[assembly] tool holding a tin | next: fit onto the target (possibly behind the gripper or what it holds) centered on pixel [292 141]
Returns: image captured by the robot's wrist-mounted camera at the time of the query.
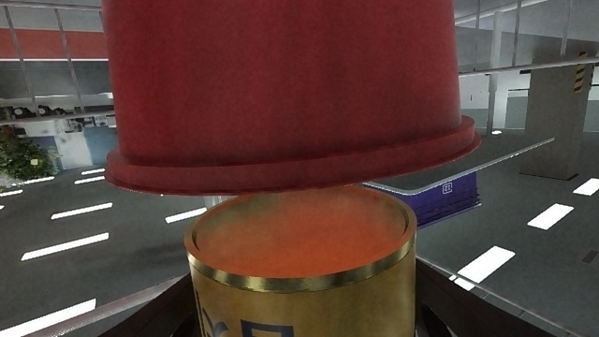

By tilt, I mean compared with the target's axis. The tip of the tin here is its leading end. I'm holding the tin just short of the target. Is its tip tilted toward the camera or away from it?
Away from the camera.
